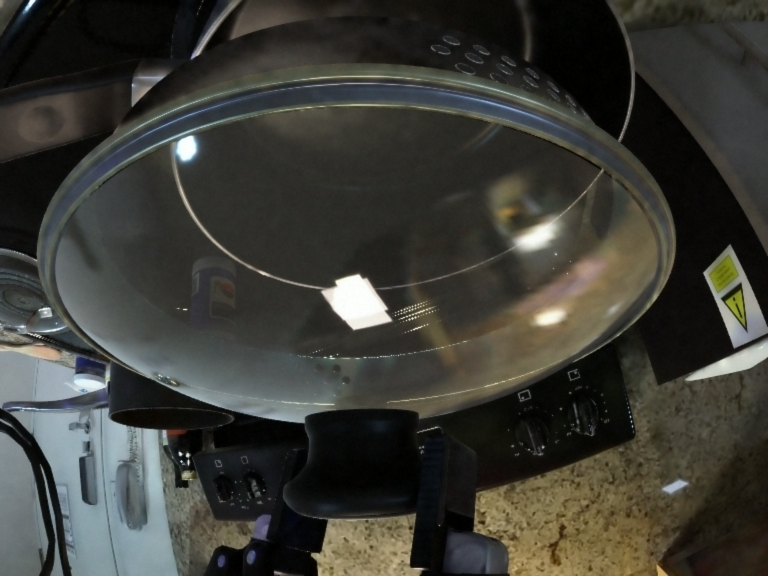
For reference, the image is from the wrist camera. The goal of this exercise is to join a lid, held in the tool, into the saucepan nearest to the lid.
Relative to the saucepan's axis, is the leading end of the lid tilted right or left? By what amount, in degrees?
Right, 8.5°
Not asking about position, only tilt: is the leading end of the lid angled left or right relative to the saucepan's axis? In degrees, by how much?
Right, 8.5°
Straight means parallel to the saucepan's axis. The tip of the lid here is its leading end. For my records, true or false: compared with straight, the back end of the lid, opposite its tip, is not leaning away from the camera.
True
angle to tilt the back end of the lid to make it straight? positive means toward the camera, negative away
-2.3°
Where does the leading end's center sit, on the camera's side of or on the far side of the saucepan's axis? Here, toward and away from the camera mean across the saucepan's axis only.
Far side
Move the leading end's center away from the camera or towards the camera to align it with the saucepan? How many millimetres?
Towards, 5 mm
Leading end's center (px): (356, 280)
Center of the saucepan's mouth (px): (429, 171)
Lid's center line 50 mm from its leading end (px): (361, 412)
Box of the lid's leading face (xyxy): [95, 18, 616, 356]
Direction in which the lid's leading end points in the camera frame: [-0.06, -0.88, 0.47]
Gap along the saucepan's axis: 38 mm
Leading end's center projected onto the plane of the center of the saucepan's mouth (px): (341, 205)
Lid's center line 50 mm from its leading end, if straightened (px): (384, 410)
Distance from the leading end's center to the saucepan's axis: 41 mm
